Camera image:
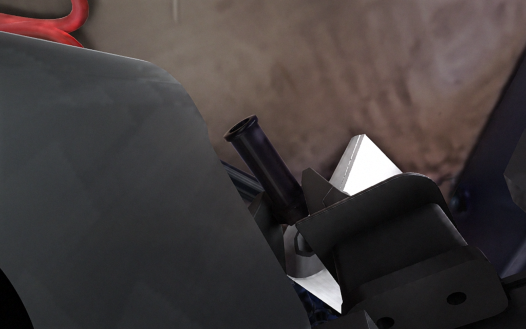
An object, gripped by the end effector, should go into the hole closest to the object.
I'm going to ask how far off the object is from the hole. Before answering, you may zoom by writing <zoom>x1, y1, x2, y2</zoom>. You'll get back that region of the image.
<zoom>190, 100, 400, 310</zoom>
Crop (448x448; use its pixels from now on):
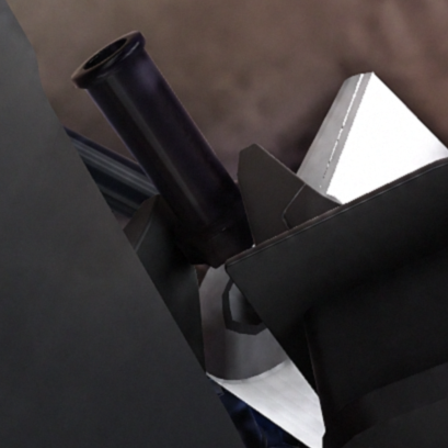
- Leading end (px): (231, 237)
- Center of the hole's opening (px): (266, 279)
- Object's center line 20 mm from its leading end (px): (179, 162)
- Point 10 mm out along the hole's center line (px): (232, 252)
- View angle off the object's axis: 62°
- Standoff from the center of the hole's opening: 9.8 mm
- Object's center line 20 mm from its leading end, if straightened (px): (161, 180)
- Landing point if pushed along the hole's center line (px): (263, 262)

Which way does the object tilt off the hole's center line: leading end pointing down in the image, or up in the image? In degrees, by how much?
14° down

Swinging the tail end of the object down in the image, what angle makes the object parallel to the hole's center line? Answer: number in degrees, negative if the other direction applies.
+14

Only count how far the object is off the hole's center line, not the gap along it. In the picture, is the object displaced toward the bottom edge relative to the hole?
No

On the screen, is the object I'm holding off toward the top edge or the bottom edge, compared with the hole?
top

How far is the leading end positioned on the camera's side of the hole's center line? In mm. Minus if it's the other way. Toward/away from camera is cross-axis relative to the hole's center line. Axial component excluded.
-4.4

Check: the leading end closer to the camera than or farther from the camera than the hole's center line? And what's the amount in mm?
4.4 mm farther
